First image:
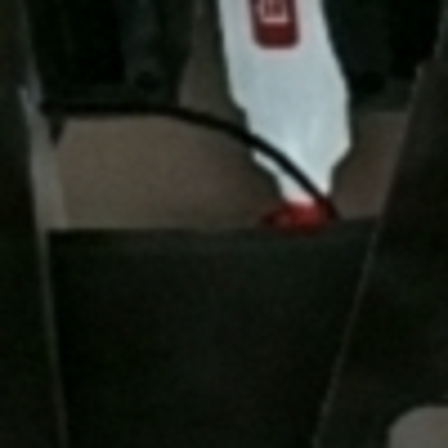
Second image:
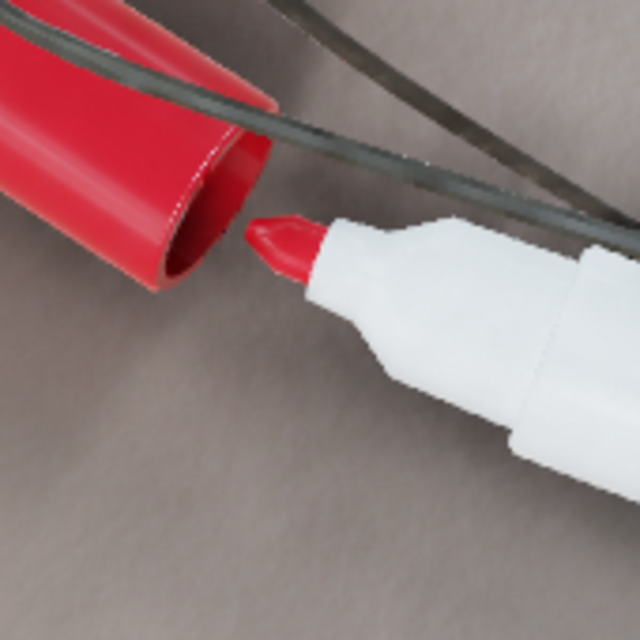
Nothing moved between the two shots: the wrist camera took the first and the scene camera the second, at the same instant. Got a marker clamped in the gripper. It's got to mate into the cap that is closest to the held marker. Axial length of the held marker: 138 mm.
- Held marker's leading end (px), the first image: (309, 220)
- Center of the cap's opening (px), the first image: (305, 242)
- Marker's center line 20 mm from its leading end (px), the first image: (296, 110)
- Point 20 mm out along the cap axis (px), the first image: (323, 132)
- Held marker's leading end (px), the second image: (248, 229)
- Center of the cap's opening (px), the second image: (219, 199)
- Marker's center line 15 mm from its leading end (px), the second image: (434, 302)
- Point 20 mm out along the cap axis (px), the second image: (444, 346)
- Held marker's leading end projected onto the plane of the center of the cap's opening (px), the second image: (218, 209)
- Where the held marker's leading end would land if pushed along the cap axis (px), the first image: (306, 234)

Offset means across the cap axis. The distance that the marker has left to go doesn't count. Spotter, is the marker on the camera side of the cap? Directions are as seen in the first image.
No

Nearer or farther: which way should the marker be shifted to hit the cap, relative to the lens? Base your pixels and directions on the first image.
Nearer

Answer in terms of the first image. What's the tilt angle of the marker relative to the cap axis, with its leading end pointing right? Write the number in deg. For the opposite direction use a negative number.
12

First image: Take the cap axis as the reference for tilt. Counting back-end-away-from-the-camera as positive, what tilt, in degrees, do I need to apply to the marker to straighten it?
2 degrees
